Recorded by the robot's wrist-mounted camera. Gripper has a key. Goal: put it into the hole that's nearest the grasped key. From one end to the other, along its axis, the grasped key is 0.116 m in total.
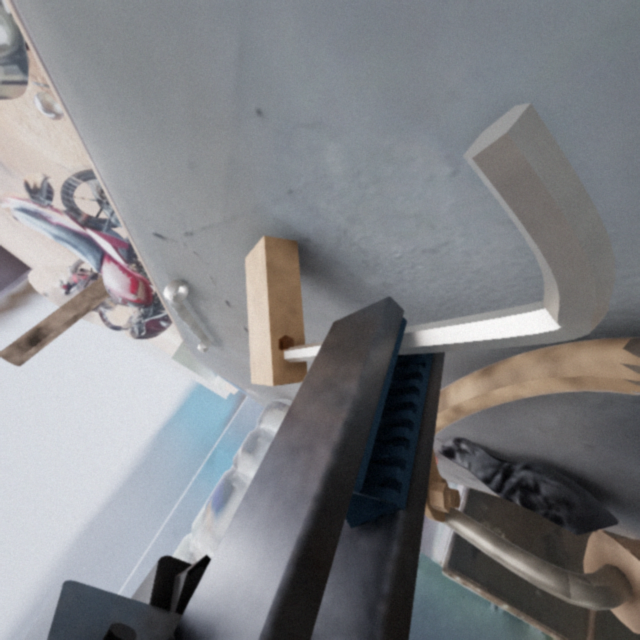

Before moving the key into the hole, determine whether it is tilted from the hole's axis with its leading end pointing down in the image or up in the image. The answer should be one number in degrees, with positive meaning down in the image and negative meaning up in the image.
0.9
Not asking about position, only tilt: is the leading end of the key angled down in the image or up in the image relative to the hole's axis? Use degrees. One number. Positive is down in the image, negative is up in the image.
0.9
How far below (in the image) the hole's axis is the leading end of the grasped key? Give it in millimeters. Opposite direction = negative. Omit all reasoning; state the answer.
6
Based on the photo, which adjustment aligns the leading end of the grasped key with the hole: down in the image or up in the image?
Up
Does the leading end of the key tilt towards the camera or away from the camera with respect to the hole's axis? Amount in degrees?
Away, 0.1°
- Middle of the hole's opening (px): (286, 343)
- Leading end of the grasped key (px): (290, 354)
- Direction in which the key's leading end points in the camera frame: [-0.50, 0.17, 0.85]
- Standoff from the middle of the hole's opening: 3 mm
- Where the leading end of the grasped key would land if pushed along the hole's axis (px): (287, 355)
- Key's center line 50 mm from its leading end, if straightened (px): (352, 347)
